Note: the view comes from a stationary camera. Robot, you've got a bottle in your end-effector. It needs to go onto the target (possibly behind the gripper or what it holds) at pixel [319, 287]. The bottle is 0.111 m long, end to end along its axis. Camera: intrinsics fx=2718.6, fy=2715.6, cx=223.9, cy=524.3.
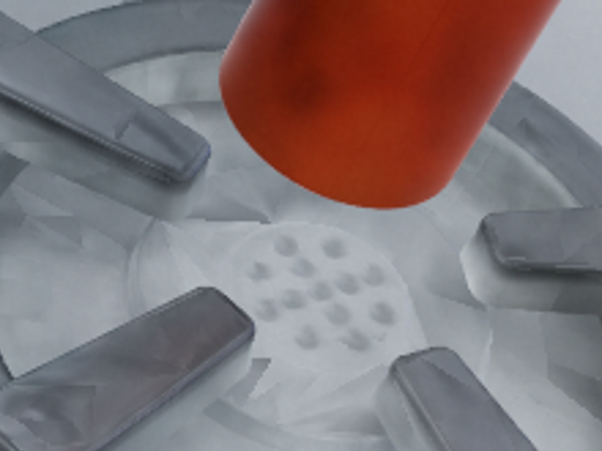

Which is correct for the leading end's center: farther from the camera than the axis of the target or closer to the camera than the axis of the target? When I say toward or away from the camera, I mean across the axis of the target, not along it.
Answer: Closer
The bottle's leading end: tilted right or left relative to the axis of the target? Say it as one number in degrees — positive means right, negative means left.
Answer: -7.1
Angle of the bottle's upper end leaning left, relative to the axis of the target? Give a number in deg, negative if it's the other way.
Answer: -7.1
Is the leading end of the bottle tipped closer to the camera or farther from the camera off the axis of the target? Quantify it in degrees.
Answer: 4.9 degrees closer
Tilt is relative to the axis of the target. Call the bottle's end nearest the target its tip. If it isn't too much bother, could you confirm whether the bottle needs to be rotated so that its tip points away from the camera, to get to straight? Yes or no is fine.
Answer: Yes
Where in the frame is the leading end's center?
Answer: (335, 120)
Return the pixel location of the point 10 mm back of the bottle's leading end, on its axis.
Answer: (364, 67)
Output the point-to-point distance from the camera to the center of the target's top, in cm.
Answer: 41.2 cm
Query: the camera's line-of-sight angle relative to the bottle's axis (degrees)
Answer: 53.8
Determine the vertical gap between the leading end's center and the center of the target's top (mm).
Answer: 39
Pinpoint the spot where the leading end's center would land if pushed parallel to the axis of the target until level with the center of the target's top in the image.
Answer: (267, 309)
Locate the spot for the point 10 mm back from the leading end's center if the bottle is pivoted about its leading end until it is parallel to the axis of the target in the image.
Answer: (354, 67)
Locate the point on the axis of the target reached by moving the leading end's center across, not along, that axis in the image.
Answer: (390, 99)
